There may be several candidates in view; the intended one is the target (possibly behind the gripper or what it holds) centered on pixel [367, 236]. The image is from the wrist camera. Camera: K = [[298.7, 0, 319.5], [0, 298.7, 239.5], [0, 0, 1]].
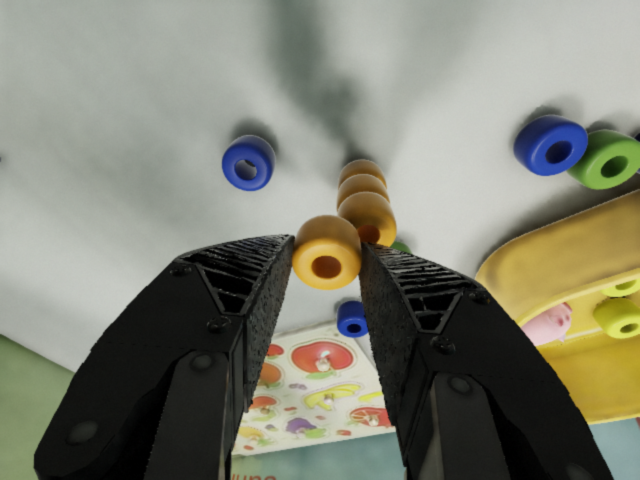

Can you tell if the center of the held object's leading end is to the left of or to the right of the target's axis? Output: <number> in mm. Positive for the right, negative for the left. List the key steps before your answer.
Leading end at (327, 238), target at (367, 236)
Gap along the axis ≈ 5.7 mm
Pushed straight on, it lands at (327, 231)
Its miss has a component of 38.9 px to the left
Scale that way ≈ 2.21 px/mm
Offset = 38.9 / 2.21 = 17.6 mm
=> -17.6
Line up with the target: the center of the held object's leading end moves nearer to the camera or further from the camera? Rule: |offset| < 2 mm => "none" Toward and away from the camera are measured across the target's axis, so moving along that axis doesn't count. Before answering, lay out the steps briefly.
Leading end at (327, 238), target at (367, 236)
Gap along the axis ≈ 5.7 mm
Pushed straight on, it lands at (327, 231)
Its miss has a component of 6.8 px nearer to the camera
Scale that way ≈ 1.79 px/mm
Offset = 6.8 / 1.79 = 3.8 mm
=> Further
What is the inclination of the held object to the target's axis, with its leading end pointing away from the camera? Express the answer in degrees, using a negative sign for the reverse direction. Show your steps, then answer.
If it were straight, the held object would be seen about 36° from end-on
It's seen about 36° from end-on
Its back end leans 36 - 36 = 0°
=> 0
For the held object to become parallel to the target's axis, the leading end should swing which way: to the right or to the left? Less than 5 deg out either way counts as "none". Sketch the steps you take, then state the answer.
Leading end at (327, 238)
10 mm back along its center line: (326, 253)
If it were straight, that would be at (327, 253)
The difference has a component of 0.1 px to the left
At about 2.43 px/mm, that's 0.1 / 2.43 = 0.0 mm
Its back end leans asin(0.0 / 10) = 0° that way
=> none
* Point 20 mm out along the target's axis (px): (371, 265)
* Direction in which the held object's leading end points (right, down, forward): [0.05, -0.59, 0.81]
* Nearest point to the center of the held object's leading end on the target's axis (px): (368, 243)
